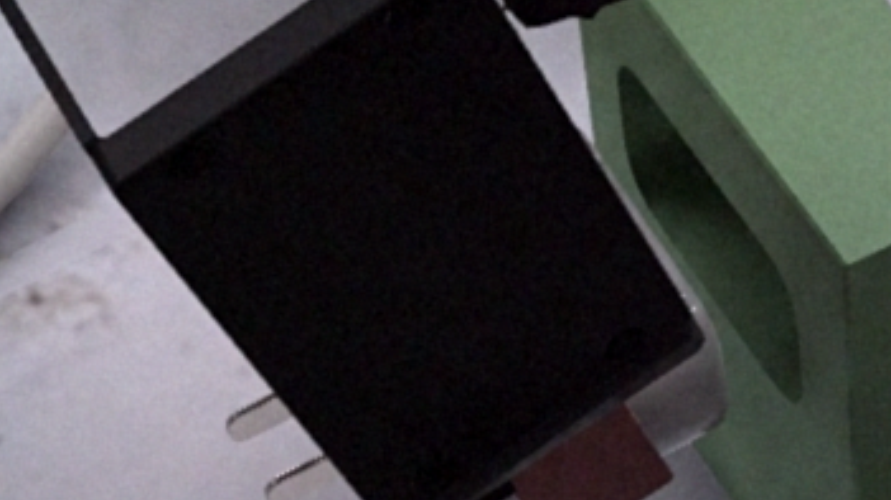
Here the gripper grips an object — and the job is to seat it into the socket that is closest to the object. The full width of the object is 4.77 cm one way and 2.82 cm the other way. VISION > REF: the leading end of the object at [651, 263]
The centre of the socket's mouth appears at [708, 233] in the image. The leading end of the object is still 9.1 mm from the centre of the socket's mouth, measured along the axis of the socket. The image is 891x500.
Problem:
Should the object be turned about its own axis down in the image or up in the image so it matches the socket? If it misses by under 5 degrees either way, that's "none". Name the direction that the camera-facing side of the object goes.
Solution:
none

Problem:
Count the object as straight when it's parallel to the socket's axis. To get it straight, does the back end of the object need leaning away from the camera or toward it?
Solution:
Toward the camera

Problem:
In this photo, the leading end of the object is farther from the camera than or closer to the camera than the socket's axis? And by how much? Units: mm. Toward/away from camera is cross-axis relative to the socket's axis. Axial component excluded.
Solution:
0.6 mm farther

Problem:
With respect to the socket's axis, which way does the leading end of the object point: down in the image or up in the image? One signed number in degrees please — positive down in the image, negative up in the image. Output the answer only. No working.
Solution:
-1
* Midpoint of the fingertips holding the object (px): [514, 359]
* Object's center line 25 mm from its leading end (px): [495, 342]
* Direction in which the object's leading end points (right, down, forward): [0.89, -0.45, 0.10]
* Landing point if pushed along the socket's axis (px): [708, 236]
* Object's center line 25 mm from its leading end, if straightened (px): [495, 338]
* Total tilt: 3 degrees
